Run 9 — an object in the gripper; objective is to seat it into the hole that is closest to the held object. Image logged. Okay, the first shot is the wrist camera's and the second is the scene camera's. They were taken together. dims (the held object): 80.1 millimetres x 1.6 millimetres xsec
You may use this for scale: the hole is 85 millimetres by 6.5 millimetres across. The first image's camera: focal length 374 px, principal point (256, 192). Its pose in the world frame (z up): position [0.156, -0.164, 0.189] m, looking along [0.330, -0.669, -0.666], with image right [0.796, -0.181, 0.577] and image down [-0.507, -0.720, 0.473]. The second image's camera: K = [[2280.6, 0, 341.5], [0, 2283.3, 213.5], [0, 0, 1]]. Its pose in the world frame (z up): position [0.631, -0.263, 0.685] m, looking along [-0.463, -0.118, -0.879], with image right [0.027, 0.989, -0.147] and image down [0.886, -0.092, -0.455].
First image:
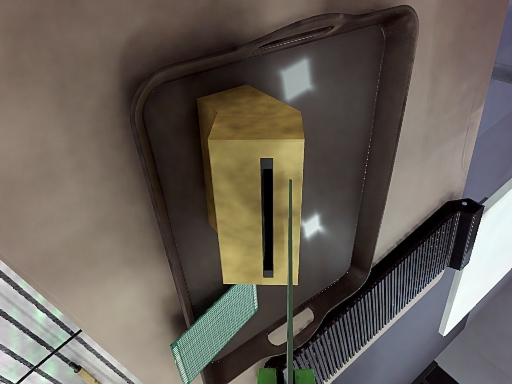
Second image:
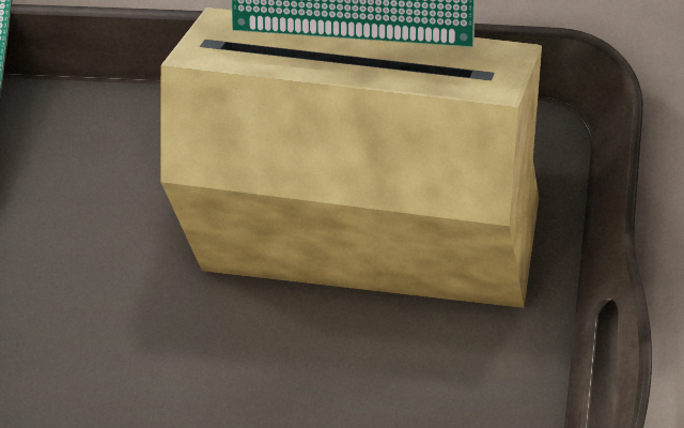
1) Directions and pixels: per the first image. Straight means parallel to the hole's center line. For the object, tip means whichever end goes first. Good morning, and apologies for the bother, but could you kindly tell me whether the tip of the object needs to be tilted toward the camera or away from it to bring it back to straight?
Away

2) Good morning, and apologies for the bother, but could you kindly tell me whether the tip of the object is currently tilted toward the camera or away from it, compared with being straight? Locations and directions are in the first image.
Toward

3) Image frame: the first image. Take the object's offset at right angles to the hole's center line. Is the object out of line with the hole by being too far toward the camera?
Yes

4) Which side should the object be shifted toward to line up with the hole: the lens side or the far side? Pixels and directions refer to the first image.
the far side

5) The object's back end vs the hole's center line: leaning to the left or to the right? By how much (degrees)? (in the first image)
left, 1.5°

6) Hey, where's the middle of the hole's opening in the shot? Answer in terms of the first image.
(267, 224)

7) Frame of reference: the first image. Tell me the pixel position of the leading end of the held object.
(289, 232)

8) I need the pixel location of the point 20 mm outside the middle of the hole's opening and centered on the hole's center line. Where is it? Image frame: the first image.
(266, 244)

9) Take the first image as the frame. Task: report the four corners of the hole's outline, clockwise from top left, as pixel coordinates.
(261, 168), (272, 168), (272, 270), (263, 270)

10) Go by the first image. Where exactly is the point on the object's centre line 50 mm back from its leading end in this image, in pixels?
(289, 297)

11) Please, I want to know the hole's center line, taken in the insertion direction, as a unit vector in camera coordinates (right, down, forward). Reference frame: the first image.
[0.05, -0.55, 0.83]

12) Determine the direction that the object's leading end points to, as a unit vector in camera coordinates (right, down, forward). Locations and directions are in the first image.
[0.07, -0.59, 0.81]

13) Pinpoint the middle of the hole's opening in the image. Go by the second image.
(345, 59)

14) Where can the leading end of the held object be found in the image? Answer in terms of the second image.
(351, 38)

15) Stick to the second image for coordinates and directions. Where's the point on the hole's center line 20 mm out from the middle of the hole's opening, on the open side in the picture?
(348, 3)

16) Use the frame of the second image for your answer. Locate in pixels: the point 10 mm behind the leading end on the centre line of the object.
(351, 8)

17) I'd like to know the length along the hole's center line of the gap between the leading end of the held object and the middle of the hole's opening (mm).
14 mm

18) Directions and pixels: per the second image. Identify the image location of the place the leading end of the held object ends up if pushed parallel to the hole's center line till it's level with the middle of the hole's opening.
(350, 76)

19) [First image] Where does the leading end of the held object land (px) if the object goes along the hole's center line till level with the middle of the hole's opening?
(289, 219)

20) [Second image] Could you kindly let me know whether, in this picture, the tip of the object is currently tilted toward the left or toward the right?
The tip is tilted toward the right.

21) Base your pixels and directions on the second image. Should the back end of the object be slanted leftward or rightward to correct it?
It should be slanted rightward.
